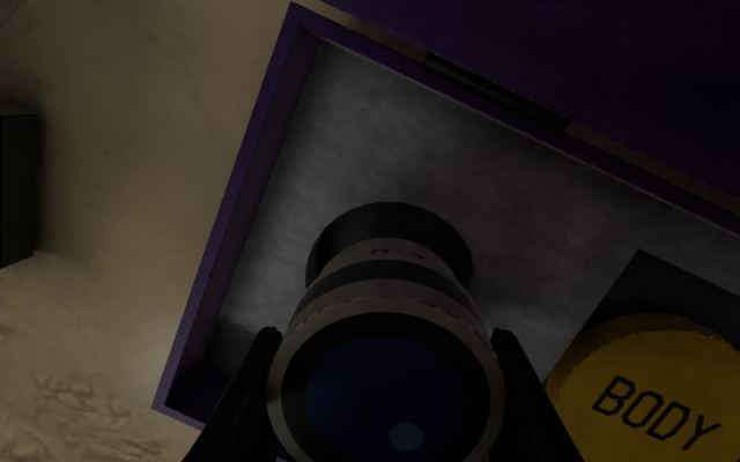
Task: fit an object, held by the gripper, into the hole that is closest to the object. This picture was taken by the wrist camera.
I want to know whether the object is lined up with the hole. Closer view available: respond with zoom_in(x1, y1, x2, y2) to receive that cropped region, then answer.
zoom_in(240, 152, 550, 462)
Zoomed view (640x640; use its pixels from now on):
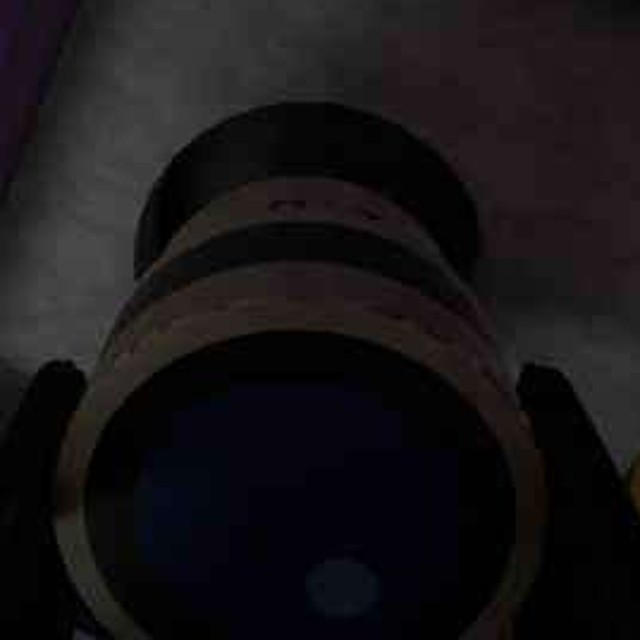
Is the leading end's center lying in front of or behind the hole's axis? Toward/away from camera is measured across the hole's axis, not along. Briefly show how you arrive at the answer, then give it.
Leading end at (301, 321), hole at (307, 275)
Gap along the axis ≈ 5.1 mm
Pushed straight in, it lands at (304, 307)
Its miss has a component of 32.0 px away from the viewer
Scale that way ≈ 5.58 px/mm
Offset = 32.0 / 5.58 = 5.7 mm
=> behind
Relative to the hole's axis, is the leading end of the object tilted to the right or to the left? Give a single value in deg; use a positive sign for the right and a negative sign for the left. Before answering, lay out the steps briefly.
Leading end at (301, 321)
30 mm back along its center line: (299, 434)
If it were straight, that would be at (283, 431)
The difference has a component of 15.7 px to the right
At about 7.94 px/mm, that's 15.7 / 7.94 = 2.0 mm
Its back end leans asin(2.0 / 30) = 4° that way, so its leading end points to the left
=> -4
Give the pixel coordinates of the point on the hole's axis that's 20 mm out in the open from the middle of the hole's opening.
(297, 333)
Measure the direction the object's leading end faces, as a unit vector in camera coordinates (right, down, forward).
[0.05, -0.30, 0.95]
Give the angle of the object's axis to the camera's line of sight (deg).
28 deg
